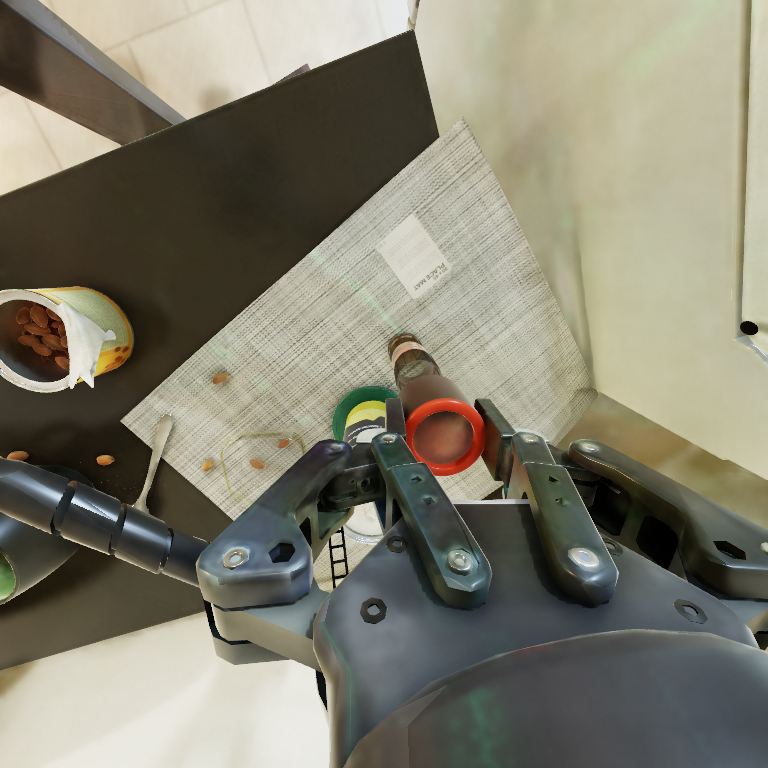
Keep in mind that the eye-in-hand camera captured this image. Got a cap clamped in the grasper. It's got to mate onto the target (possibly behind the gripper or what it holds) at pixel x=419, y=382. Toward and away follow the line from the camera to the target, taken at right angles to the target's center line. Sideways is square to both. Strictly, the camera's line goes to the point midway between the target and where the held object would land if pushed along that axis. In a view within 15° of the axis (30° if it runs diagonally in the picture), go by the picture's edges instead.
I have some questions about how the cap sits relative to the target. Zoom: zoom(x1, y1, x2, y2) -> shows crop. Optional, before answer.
zoom(340, 300, 510, 470)
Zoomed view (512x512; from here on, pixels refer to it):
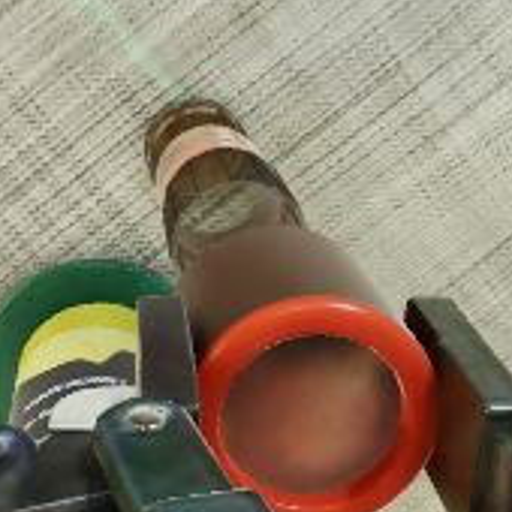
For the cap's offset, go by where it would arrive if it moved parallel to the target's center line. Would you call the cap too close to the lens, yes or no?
Yes
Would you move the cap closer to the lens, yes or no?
No
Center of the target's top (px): (240, 249)
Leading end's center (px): (272, 328)
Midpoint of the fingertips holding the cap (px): (286, 348)
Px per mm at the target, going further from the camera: 4.1
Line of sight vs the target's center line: 20°
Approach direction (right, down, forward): [-0.03, -0.32, 0.95]
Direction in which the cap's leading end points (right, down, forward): [-0.01, -0.32, 0.95]
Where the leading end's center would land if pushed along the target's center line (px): (234, 232)
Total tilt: 1°
